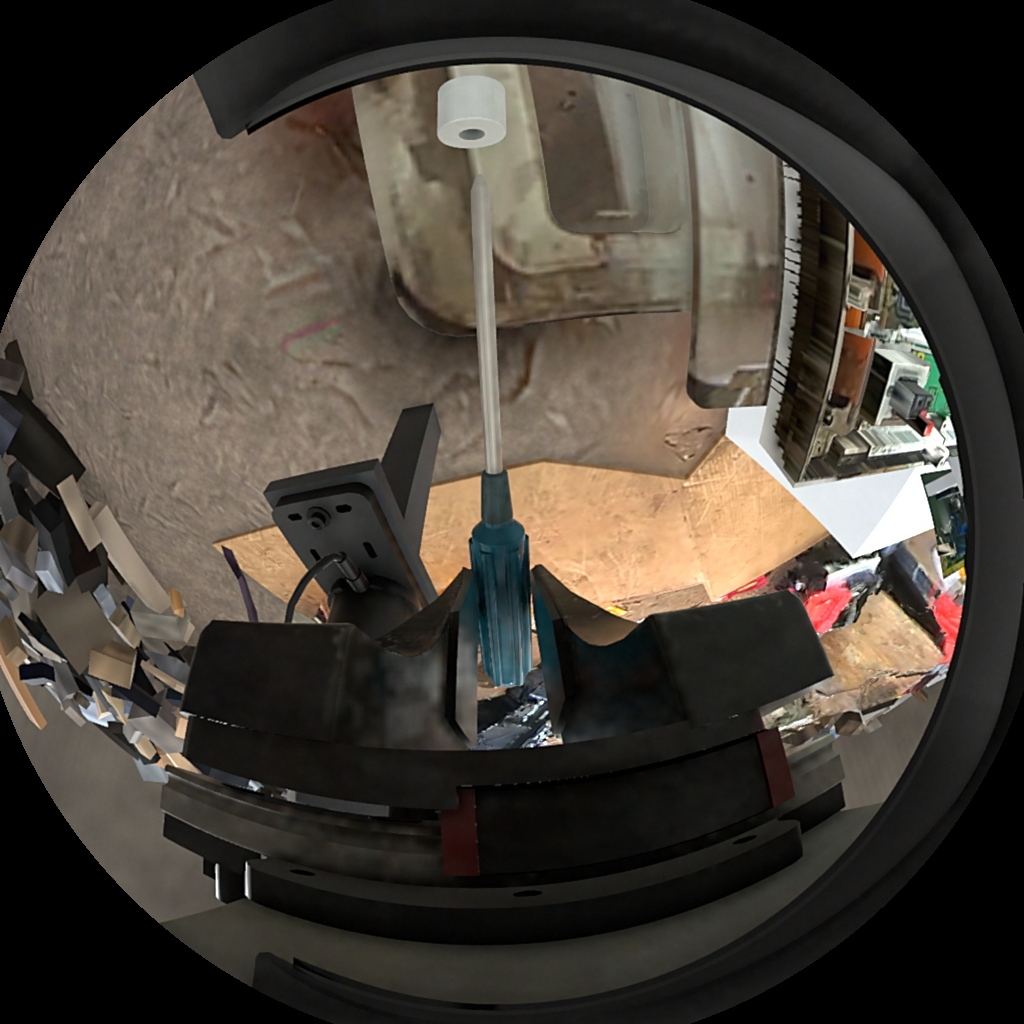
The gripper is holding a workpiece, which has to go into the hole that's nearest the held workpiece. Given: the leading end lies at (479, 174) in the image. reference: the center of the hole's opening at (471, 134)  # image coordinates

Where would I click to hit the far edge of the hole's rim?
(472, 140)

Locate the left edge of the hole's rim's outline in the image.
(458, 135)

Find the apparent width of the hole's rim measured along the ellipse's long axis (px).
27 px

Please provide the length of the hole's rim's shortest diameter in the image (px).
11 px

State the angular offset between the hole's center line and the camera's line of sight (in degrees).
59°

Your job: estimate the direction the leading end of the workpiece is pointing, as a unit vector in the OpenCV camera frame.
[-0.04, -0.89, -0.46]

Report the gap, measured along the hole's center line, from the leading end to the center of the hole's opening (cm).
1.0 cm

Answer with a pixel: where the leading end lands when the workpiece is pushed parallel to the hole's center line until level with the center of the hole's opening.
(478, 147)

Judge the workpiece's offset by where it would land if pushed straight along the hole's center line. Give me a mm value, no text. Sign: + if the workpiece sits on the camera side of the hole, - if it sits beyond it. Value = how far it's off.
-9

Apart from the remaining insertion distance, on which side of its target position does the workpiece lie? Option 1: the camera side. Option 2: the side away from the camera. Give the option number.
2

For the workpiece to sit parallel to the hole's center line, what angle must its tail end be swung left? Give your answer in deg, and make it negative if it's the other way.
0

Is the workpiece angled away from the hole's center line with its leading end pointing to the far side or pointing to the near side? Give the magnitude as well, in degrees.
0°
